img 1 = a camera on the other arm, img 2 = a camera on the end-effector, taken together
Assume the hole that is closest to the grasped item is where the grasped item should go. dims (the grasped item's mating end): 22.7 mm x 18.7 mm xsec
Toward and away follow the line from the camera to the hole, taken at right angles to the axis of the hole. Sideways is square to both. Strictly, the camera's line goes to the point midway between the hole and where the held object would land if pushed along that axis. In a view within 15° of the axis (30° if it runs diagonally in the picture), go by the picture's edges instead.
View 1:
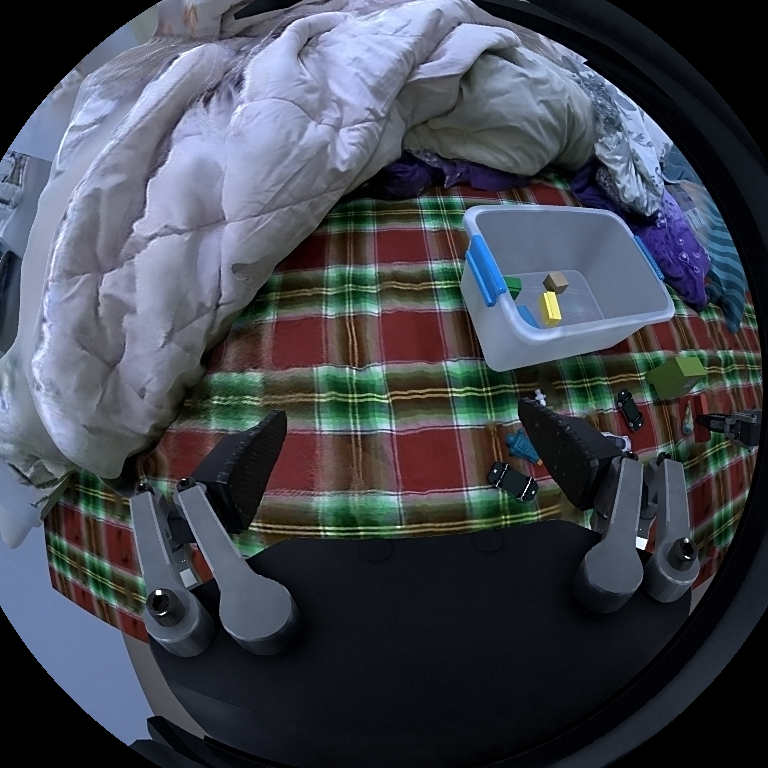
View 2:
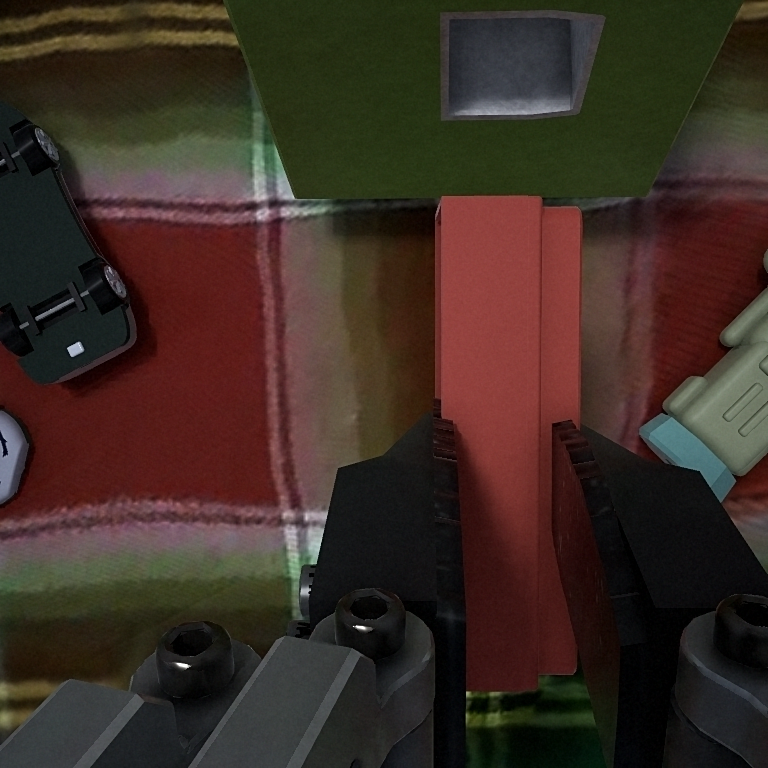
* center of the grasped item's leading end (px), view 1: (697,395)
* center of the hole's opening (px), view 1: (691,382)
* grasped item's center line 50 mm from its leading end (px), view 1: (702,429)
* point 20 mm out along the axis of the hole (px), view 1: (696,394)
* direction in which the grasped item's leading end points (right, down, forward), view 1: [-0.05, -0.97, 0.25]
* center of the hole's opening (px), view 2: (515,70)
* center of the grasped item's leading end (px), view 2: (503,206)
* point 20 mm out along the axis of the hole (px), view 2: (517,191)
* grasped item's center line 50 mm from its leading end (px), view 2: (500,549)
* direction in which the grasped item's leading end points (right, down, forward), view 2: [0.00, -1.00, -0.08]
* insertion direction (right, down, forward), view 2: [0.03, -0.97, 0.25]
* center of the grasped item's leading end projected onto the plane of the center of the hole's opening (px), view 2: (501,64)
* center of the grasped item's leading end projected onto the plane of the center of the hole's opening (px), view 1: (690,381)
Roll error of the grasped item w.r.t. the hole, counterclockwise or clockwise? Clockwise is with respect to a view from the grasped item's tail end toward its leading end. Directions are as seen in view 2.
clockwise
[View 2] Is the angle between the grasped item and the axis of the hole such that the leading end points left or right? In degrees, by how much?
right, 1°
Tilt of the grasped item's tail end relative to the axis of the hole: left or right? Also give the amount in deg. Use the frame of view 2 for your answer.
left, 1°
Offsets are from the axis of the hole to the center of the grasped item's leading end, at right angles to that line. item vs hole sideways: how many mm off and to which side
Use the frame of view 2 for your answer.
2.0 mm, left
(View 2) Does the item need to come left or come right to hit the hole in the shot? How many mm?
Right, 2.0 mm
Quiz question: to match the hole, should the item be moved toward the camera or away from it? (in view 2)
Away from it
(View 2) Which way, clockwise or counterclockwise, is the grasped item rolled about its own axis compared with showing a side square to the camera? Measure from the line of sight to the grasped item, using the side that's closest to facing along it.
clockwise
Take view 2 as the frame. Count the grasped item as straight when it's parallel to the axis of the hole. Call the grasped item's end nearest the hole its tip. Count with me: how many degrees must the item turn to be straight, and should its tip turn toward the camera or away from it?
19 degrees, away from the camera.
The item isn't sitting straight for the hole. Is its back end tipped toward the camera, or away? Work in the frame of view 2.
Away
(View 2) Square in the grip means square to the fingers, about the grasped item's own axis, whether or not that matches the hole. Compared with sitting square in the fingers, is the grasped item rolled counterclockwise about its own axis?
no
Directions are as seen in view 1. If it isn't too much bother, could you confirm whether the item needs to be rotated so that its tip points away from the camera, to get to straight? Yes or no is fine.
Yes
